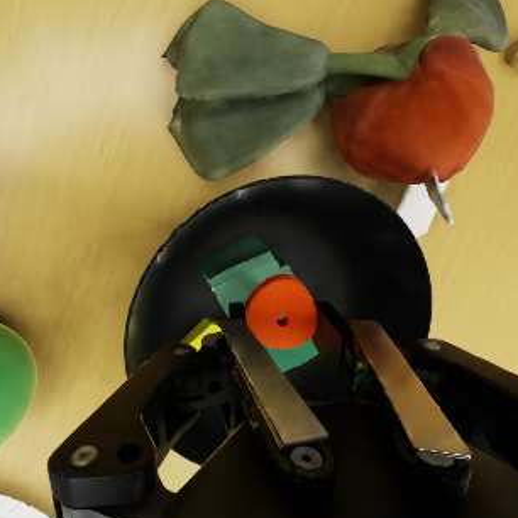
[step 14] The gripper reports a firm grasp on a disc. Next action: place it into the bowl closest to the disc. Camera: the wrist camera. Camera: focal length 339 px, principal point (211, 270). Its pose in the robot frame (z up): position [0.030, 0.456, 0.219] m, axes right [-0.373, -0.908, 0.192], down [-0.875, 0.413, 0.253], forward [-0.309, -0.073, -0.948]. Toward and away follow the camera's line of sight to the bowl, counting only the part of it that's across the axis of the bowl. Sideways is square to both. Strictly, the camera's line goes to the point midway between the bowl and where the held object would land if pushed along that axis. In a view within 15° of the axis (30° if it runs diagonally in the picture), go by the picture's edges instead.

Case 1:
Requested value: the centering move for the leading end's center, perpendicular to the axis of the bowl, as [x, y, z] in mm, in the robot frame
[-24.5, -0.9, 0.0]
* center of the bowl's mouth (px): (290, 343)
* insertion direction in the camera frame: [-0.19, -0.25, 0.95]
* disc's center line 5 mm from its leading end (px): (280, 313)
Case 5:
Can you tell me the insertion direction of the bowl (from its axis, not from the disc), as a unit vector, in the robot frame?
[0.00, 0.00, -1.00]
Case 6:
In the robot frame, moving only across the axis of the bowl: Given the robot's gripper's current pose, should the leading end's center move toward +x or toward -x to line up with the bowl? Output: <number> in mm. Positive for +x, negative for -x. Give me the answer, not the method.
-24.5
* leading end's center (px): (278, 308)
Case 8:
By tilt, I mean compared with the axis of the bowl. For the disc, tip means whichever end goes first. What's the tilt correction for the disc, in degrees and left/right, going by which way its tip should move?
12° left
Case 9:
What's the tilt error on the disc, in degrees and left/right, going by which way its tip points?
12° right
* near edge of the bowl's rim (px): (179, 230)
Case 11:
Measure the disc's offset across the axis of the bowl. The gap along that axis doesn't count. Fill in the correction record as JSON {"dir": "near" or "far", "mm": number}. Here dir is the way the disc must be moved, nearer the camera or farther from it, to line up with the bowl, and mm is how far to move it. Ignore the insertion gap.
{"dir": "far", "mm": 23.3}
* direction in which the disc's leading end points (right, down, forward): [-0.01, -0.37, 0.93]
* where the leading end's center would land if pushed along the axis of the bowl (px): (274, 304)
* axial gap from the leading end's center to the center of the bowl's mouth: 5.3 mm
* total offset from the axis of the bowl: 24.6 mm
